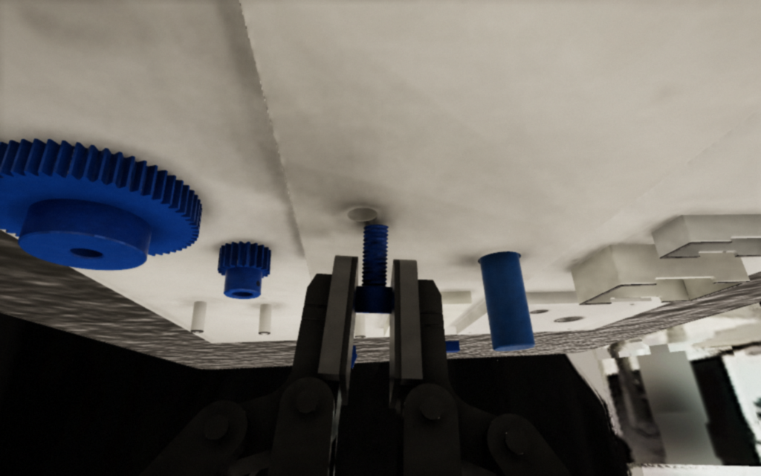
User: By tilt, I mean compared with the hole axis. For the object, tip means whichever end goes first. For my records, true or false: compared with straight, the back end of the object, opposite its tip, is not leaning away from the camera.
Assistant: False
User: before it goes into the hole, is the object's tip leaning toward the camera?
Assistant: yes
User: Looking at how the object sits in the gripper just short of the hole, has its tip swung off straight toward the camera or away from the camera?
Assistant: Its tip has swung 13° toward the camera.
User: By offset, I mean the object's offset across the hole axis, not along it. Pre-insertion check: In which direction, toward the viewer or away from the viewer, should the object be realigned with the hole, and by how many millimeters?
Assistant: Toward the viewer, 4 mm
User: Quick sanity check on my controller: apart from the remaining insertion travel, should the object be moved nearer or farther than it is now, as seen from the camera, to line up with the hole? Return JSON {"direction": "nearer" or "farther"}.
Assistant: {"direction": "nearer"}
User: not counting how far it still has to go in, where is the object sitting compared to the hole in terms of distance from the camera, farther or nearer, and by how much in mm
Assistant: farther, 4 mm
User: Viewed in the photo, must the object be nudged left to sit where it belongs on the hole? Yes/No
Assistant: Yes
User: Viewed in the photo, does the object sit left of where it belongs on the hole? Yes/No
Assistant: No
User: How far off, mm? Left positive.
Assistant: -4 mm
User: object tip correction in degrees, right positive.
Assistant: -4
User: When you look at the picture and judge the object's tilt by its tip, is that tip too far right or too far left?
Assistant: The tip is too far right.
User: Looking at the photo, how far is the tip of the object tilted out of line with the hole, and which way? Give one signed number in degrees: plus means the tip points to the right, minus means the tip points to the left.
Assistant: 4°
